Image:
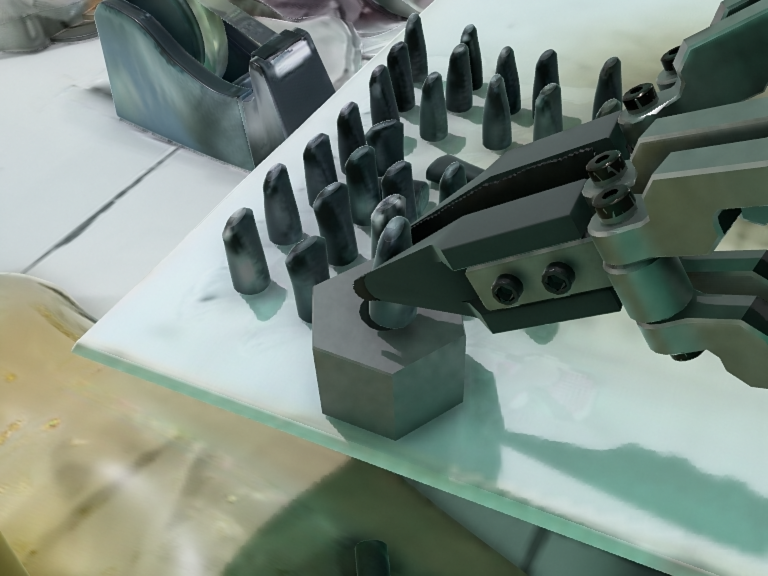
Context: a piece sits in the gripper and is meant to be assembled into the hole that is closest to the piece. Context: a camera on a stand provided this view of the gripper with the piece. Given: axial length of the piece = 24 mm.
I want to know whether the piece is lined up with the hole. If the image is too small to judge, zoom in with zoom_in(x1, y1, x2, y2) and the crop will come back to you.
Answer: zoom_in(310, 180, 490, 360)
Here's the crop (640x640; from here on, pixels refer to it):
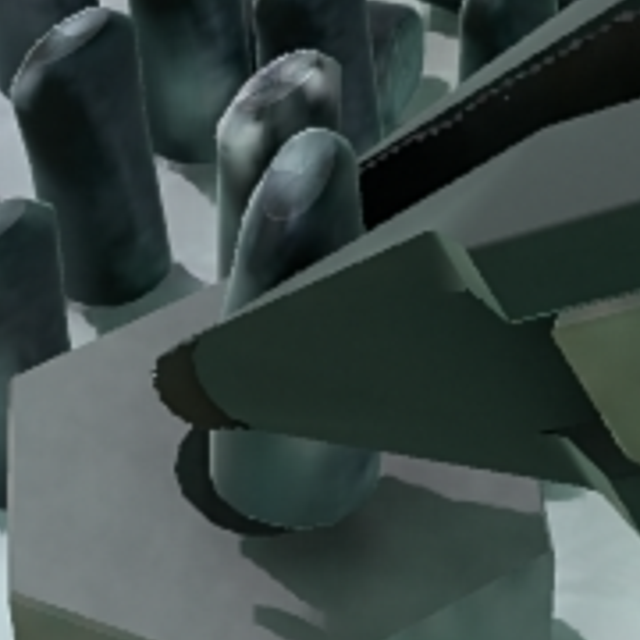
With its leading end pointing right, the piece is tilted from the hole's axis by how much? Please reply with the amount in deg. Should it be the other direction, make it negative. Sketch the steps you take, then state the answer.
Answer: Leading end at (295, 473)
20 mm back along its center line: (300, 233)
If it were straight, that would be at (284, 241)
The difference has a component of 16.1 px right
At about 16.52 px/mm, that's 16.1 / 16.52 = 1.0 mm
Its upper end leans asin(1.0 / 20) = 3° that way, so its leading end points left
Answer: -3
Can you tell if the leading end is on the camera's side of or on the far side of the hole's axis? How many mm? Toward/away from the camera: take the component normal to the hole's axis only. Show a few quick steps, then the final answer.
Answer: Leading end at (295, 473), hole at (271, 460)
Gap along the axis ≈ 2.7 mm
Pushed straight in, it lands at (296, 502)
Its miss has a component of 42.9 px towards the camera
Scale that way ≈ 10.7 px/mm
Offset = 42.9 / 10.7 = 4.0 mm
Answer: camera's side, 4.0 mm
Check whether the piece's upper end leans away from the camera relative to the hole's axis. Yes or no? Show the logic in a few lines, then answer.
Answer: Leading end at (295, 473)
20 mm back along its center line: (300, 233)
If it were straight, that would be at (284, 241)
The difference has a component of 6.8 px away from the camera
At about 10.72 px/mm, that's 6.8 / 10.72 = 0.6 mm
Its upper end leans asin(0.6 / 20) = 2° that way, so its leading end points towards the camera
Answer: yes
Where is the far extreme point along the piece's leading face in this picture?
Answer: (292, 415)
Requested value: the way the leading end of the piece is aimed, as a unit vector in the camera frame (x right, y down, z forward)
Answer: [-0.01, 0.75, 0.66]
